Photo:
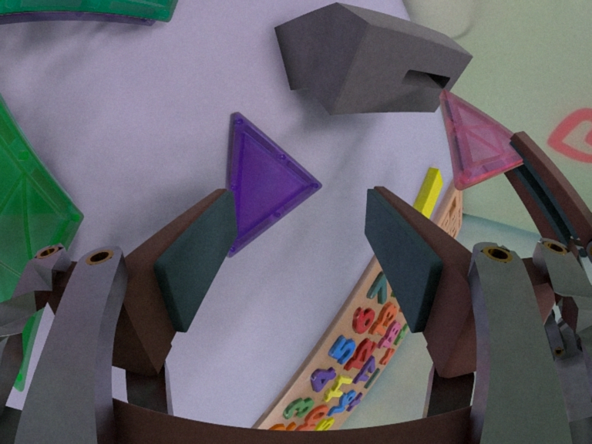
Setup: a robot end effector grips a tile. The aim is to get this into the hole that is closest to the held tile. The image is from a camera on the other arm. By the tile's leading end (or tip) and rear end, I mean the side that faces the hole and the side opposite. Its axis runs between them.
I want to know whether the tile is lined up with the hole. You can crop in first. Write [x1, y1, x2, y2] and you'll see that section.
[330, 10, 520, 200]
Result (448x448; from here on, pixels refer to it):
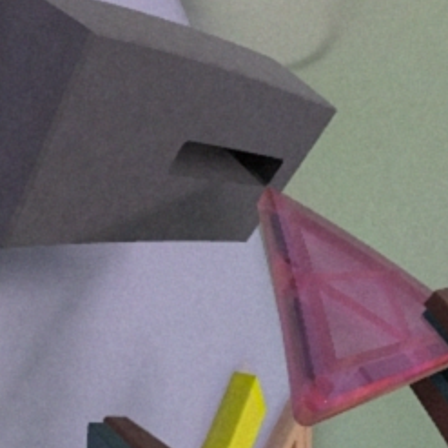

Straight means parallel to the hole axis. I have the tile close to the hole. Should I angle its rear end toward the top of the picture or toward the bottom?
Bottom

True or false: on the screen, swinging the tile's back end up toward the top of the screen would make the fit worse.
True

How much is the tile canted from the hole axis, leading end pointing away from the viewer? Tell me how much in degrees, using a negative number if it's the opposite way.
1.2

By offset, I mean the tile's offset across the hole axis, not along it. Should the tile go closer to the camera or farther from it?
Closer

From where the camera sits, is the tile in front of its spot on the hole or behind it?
behind

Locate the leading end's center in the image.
(263, 195)

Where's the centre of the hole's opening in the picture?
(230, 165)

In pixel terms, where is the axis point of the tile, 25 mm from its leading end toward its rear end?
(340, 270)

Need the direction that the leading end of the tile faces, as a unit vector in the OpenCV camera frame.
[-0.42, -0.81, 0.42]

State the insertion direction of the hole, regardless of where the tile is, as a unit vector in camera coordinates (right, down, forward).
[-0.41, -0.84, 0.37]

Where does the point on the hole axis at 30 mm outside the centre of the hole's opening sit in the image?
(318, 256)

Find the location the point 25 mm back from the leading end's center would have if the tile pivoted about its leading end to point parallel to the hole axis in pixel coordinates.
(336, 275)

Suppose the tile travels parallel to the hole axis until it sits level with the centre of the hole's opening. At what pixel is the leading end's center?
(235, 168)
